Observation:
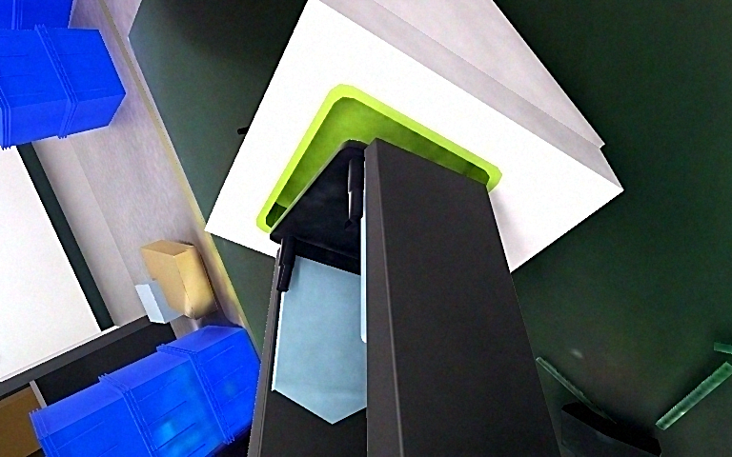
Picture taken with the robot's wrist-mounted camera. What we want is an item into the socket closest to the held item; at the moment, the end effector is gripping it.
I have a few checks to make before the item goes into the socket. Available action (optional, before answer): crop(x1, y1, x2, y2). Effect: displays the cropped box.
crop(140, 0, 590, 450)
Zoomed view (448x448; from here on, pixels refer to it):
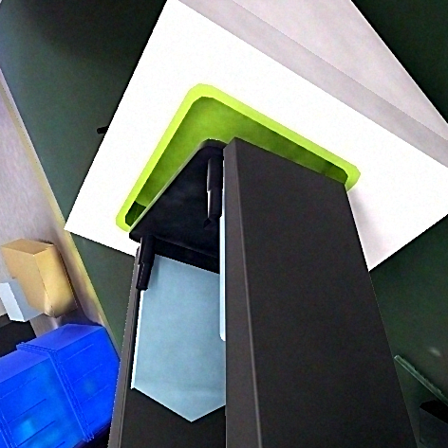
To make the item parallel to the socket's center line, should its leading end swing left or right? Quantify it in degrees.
Right, 1°
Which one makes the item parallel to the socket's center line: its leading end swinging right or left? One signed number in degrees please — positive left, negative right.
-1
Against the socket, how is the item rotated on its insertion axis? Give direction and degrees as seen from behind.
Clockwise 2°
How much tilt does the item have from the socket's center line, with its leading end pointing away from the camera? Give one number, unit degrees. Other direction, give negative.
-10
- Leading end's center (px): x=229, y=215
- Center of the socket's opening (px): x=229, y=201
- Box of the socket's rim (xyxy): [120, 90, 354, 275]
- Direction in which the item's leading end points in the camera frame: [0.03, -0.83, 0.56]
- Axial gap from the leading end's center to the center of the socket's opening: 5.7 mm
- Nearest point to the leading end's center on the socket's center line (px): x=228, y=216
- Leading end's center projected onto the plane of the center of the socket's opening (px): x=229, y=200
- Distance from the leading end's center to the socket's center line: 0.2 mm
